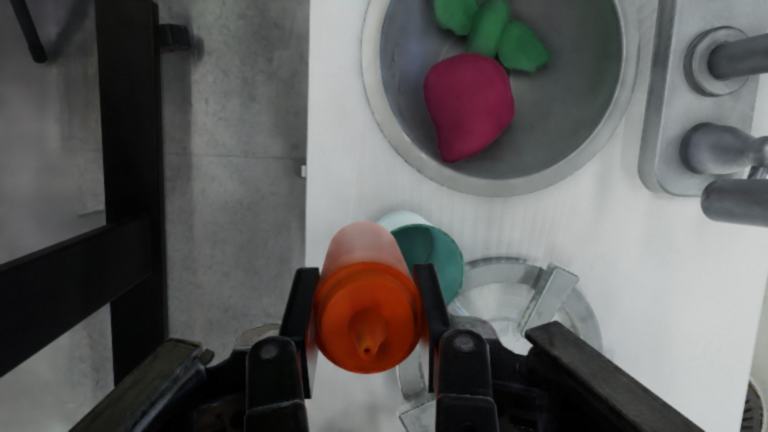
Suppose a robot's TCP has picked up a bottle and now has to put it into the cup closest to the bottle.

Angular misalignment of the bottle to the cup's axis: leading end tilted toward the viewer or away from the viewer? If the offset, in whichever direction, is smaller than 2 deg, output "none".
none
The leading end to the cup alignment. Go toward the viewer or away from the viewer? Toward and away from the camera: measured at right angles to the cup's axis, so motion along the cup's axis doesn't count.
Away
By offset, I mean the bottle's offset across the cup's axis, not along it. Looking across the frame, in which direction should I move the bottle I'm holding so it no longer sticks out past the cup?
To the right.
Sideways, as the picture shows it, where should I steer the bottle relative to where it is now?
Further right
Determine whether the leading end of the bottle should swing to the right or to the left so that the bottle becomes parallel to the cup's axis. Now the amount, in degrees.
0 deg
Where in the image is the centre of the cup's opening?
(416, 272)
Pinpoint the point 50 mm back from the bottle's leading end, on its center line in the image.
(365, 286)
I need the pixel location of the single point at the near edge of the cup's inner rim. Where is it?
(403, 228)
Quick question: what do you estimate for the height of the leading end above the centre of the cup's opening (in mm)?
2 mm
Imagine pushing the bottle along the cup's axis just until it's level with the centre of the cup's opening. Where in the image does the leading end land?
(363, 255)
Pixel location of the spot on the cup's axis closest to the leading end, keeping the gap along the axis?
(417, 273)
